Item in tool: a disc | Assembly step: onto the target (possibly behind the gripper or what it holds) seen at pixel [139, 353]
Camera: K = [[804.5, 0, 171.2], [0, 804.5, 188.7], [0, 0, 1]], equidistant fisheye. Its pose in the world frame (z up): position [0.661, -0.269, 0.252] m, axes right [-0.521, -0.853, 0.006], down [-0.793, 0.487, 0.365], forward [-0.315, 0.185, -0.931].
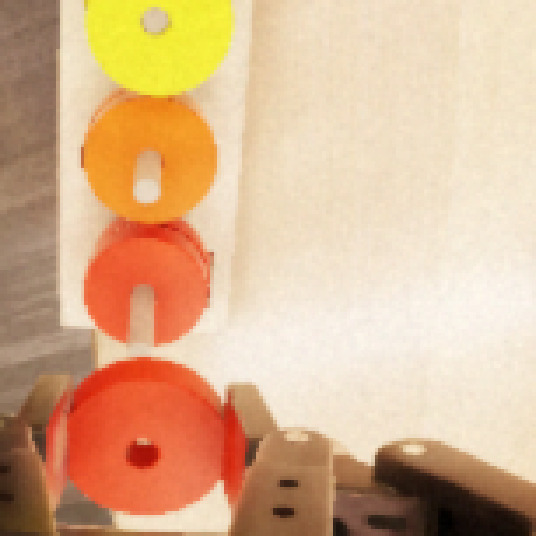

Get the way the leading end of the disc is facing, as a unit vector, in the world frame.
[-0.06, 0.05, -1.00]

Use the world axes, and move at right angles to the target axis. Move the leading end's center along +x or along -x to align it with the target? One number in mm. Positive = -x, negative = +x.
-1

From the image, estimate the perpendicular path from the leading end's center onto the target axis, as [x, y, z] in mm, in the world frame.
[0.8, 2.1, 0.0]

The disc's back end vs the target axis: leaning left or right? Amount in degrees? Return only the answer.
0.2 degrees right

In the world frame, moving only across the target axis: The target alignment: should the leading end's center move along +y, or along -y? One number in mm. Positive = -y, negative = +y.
-2

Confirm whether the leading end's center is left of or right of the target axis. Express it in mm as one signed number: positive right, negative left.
2

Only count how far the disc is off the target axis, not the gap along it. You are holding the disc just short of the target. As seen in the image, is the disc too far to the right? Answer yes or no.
Yes

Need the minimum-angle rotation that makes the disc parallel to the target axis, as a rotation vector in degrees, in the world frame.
[-3, -3, 0]
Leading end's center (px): (145,426)
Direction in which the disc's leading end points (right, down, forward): [-0.01, -0.29, 0.96]
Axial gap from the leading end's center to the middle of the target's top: 31 mm
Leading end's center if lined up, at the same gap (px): (135,428)
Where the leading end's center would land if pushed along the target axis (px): (148,352)
